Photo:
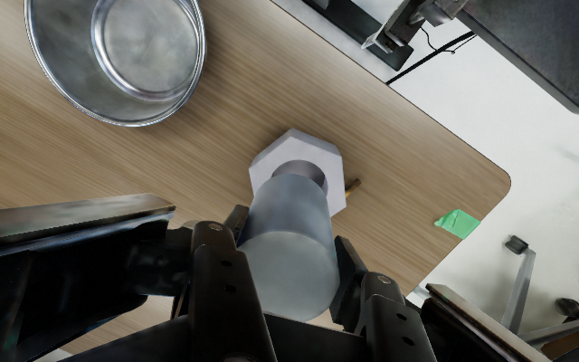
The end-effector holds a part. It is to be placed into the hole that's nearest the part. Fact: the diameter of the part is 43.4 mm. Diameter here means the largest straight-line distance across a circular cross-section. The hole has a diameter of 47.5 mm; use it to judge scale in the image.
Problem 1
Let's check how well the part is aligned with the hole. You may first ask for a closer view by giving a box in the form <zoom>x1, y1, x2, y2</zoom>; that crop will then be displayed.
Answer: <zoom>140, 70, 380, 310</zoom>
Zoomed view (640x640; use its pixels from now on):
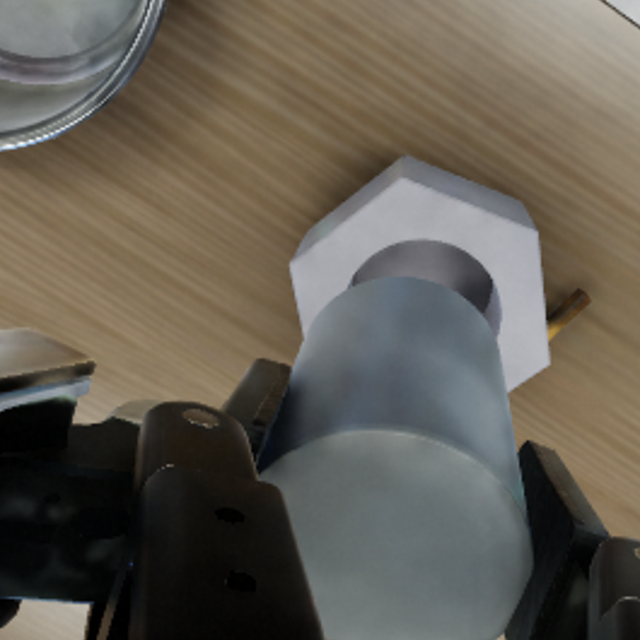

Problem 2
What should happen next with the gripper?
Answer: Shift the part 5 mm right and 12 mm to the far side. Then guide it straight in.
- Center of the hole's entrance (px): (421, 316)
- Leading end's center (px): (400, 370)
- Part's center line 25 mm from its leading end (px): (394, 429)
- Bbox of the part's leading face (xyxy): [300, 275, 501, 457]
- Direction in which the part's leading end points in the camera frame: [0.05, -0.35, 0.93]
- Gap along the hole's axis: 65 mm
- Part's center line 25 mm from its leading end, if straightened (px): (396, 427)
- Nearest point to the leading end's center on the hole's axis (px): (420, 419)
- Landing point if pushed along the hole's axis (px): (407, 278)
